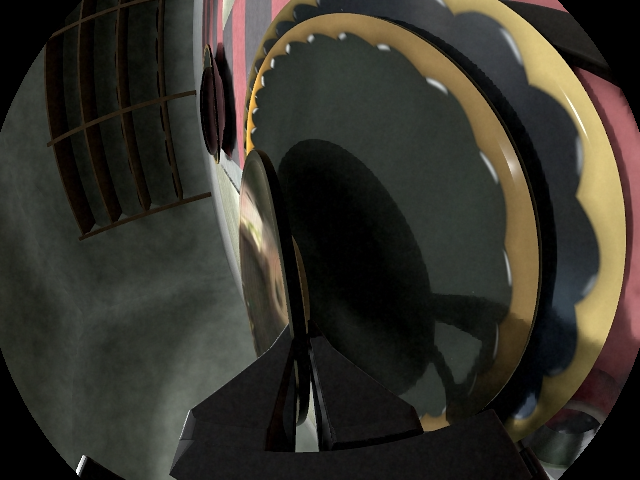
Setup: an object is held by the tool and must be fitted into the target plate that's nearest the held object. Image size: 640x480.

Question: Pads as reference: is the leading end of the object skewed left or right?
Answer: right
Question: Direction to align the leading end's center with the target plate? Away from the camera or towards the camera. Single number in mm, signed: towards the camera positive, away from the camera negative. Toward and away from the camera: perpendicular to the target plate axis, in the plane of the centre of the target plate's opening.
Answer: 29
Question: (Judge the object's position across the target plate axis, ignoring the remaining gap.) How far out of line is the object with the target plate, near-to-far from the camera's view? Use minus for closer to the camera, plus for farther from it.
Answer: +29 mm
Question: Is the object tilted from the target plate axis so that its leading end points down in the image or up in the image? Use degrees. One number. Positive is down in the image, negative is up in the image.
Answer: 13
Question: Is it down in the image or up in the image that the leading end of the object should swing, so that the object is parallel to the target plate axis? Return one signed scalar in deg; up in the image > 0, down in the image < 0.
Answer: 13
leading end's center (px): [288, 286]
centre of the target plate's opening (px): [303, 249]
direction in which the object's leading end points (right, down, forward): [0.91, -0.07, 0.41]
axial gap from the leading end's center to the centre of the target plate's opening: 14 mm
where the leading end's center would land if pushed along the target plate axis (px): [302, 280]
